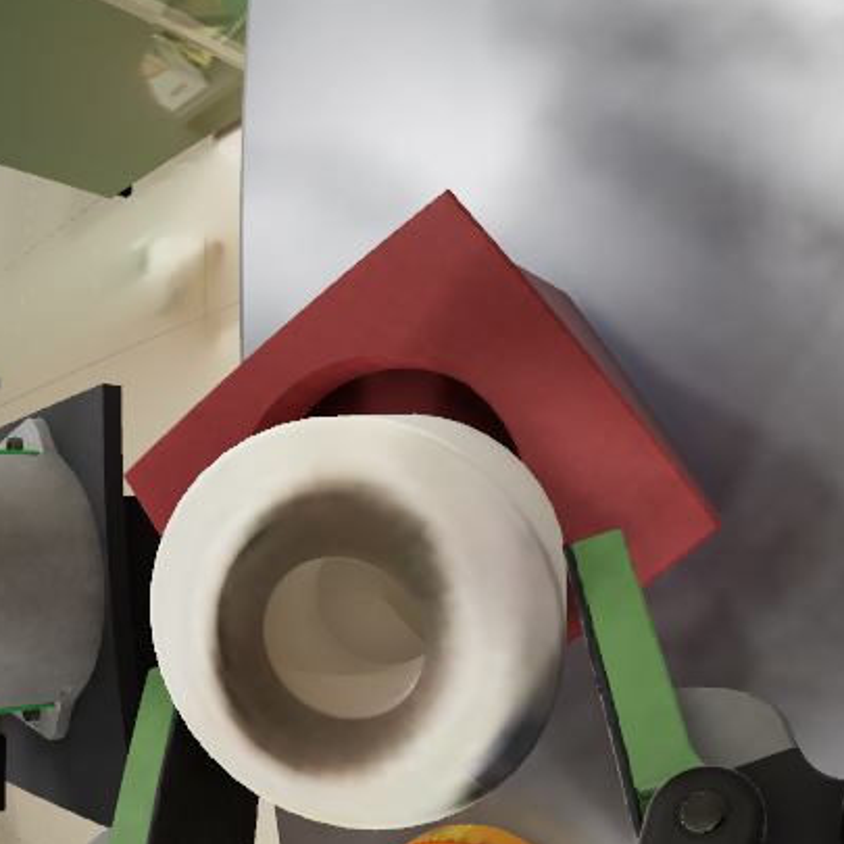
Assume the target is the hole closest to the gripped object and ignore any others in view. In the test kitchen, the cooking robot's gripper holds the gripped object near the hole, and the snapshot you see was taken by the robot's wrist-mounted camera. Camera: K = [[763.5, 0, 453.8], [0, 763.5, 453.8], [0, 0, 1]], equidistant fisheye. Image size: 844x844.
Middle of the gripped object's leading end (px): (411, 568)
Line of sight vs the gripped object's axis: 16°
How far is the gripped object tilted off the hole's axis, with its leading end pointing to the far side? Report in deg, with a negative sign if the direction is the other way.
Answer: 1
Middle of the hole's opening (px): (373, 511)
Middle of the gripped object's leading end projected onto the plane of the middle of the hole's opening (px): (416, 565)
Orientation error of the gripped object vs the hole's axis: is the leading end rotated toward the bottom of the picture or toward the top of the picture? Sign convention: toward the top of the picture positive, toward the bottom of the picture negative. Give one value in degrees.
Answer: 5
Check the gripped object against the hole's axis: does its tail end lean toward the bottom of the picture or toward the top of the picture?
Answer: Down
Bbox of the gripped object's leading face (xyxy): [268, 414, 566, 710]
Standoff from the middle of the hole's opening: 4.0 mm
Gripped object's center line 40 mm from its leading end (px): (354, 626)
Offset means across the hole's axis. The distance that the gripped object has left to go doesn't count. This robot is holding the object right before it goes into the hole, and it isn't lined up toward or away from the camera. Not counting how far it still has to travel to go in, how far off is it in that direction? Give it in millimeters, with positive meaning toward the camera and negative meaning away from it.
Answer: +4.6 mm
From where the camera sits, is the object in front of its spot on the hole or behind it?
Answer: in front
